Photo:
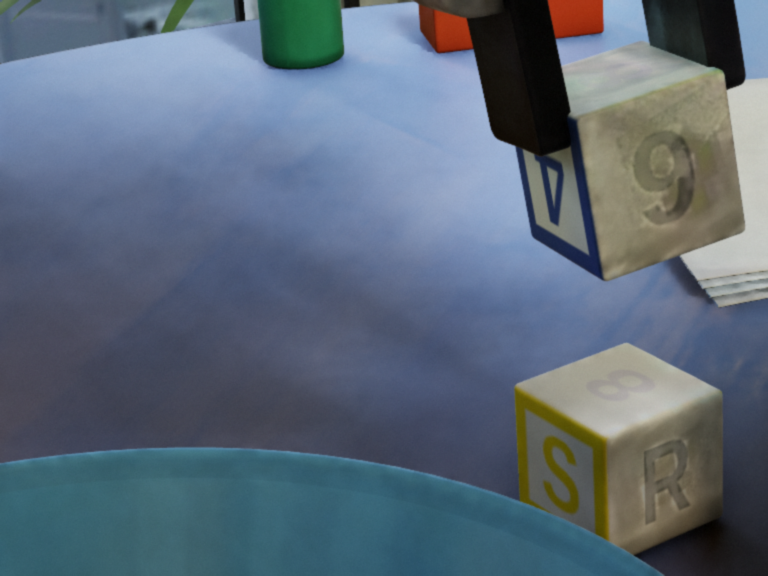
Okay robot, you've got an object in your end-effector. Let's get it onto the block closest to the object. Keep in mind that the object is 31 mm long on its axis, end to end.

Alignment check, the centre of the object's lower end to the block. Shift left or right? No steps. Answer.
left
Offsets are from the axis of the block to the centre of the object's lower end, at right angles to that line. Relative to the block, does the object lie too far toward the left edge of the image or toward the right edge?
It lies too far toward the right edge.
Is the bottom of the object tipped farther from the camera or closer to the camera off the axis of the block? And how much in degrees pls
closer, 0.7°
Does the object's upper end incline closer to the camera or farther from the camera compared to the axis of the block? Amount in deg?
farther, 0.7°
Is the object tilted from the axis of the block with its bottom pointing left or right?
right
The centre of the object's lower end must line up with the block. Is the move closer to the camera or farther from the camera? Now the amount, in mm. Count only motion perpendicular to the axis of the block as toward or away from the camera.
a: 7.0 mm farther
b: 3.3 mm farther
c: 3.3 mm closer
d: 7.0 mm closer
a
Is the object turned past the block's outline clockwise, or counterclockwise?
clockwise
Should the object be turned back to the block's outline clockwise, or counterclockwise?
counterclockwise
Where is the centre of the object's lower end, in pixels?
(637, 236)
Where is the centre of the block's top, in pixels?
(617, 386)
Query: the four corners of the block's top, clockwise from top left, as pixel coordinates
(510, 383), (627, 339), (725, 389), (606, 438)
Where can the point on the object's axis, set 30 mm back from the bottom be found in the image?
(612, 82)
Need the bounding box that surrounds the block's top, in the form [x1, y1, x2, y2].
[510, 339, 725, 438]
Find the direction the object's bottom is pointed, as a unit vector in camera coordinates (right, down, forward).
[0.19, 0.90, 0.38]
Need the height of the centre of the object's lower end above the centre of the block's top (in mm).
34.7 mm
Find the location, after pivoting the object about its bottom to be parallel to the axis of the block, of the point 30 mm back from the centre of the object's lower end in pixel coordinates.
(634, 81)
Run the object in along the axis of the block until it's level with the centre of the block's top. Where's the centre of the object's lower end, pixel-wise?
(640, 402)
